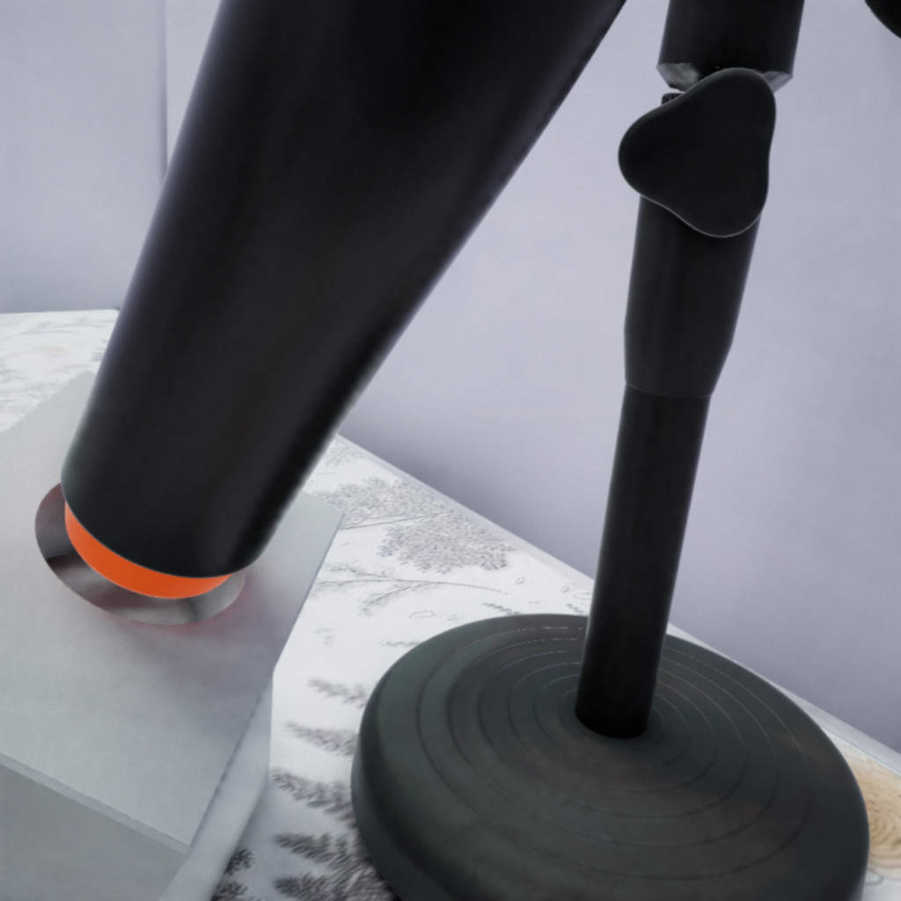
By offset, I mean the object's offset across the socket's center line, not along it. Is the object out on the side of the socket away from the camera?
No
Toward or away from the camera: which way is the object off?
Toward the camera
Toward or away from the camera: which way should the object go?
Away from the camera
